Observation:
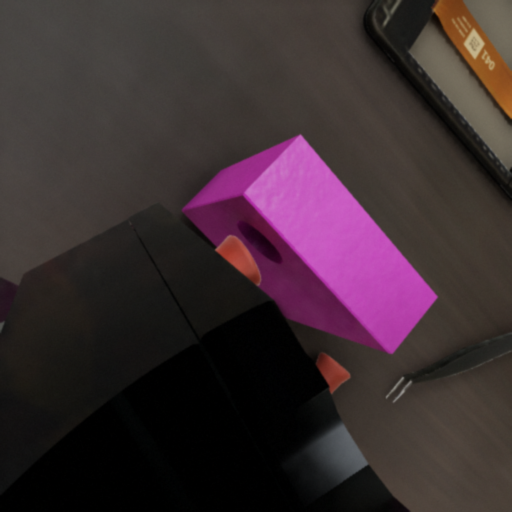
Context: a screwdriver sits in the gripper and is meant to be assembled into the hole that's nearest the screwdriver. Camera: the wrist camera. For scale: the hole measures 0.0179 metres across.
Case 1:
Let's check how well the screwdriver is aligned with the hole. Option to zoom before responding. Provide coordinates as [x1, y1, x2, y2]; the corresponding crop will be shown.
[200, 180, 330, 310]
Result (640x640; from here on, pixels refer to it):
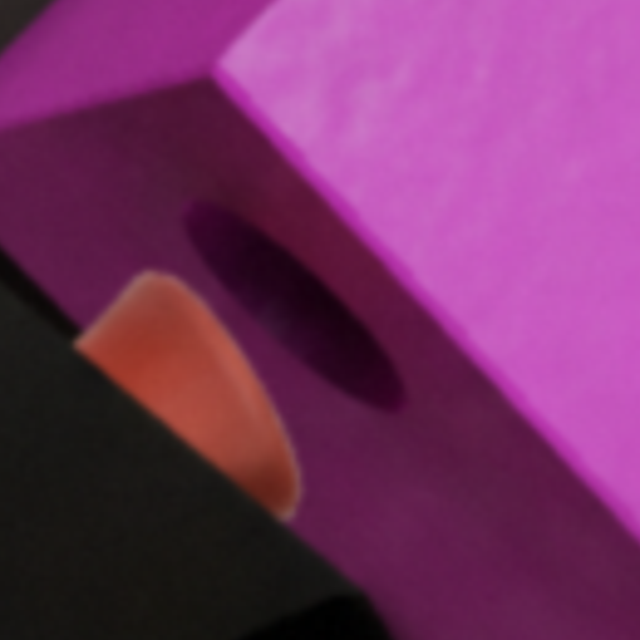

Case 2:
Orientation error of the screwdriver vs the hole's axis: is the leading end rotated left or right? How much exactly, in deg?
16 degrees right

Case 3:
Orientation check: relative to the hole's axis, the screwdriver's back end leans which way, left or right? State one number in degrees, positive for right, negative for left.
-16

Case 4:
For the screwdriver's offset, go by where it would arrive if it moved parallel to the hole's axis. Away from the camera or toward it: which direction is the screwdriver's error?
Toward the camera.

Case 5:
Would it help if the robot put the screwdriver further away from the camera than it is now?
Yes

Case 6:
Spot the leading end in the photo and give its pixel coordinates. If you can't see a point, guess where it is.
(227, 389)

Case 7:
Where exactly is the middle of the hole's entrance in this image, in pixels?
(292, 307)

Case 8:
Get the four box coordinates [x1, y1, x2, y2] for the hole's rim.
[180, 198, 406, 412]

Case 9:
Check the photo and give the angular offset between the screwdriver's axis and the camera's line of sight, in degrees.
77

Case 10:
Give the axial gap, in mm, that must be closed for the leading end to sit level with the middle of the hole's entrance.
7 mm

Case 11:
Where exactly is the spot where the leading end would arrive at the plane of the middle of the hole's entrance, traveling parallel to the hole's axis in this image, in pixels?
(308, 302)
